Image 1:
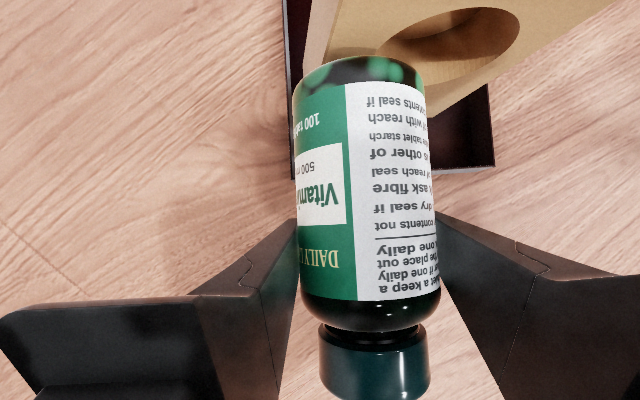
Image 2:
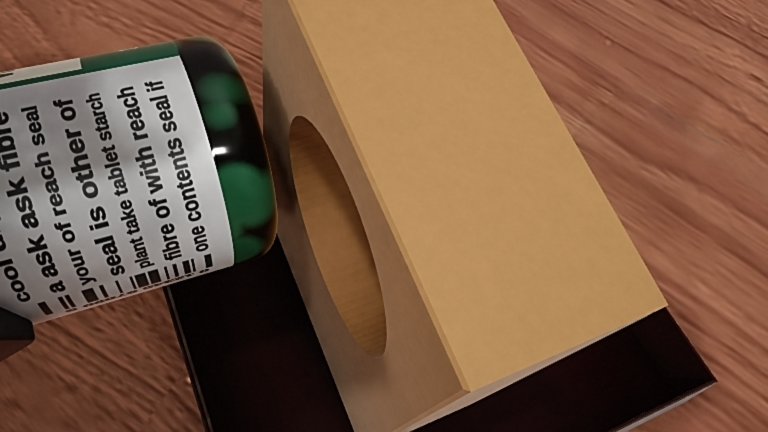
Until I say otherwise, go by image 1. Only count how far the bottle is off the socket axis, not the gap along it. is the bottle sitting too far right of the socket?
no
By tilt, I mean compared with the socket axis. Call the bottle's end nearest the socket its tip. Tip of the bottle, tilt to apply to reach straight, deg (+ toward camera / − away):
2°
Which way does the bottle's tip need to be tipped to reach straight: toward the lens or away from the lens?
Toward the lens, by 2°.
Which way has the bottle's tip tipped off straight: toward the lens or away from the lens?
Away from the lens, by 2°.
